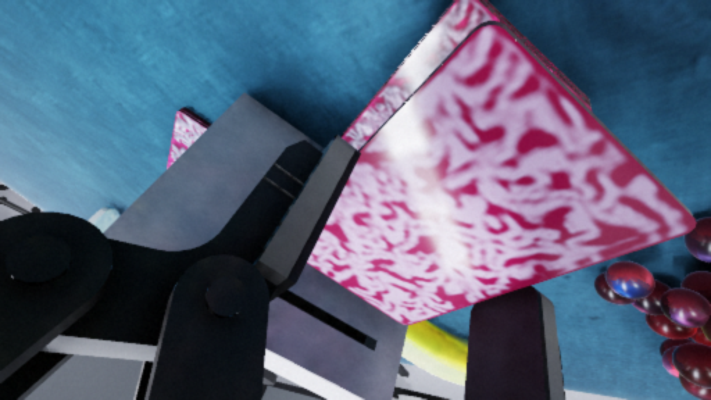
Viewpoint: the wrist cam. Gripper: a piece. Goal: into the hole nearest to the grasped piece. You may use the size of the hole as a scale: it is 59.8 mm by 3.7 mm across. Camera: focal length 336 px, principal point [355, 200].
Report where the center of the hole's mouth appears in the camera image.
[304, 305]
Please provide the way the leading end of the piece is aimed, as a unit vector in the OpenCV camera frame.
[-0.54, 0.47, 0.69]
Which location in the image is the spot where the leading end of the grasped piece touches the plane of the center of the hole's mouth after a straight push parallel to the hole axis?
[318, 297]
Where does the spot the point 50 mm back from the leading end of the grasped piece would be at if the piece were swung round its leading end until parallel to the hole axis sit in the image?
[442, 232]
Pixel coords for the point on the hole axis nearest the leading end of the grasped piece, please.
[329, 292]
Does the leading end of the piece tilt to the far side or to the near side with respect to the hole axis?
near side
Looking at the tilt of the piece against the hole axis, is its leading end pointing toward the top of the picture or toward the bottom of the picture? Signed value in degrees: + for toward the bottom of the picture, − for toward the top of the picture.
2
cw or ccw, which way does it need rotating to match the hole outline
ccw
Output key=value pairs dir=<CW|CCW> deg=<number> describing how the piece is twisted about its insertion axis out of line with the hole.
dir=CW deg=2
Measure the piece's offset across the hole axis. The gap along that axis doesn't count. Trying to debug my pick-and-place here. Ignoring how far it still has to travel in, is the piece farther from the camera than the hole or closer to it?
Farther
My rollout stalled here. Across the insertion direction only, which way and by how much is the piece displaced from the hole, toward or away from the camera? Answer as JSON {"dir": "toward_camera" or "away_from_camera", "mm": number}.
{"dir": "away_from_camera", "mm": 6.9}
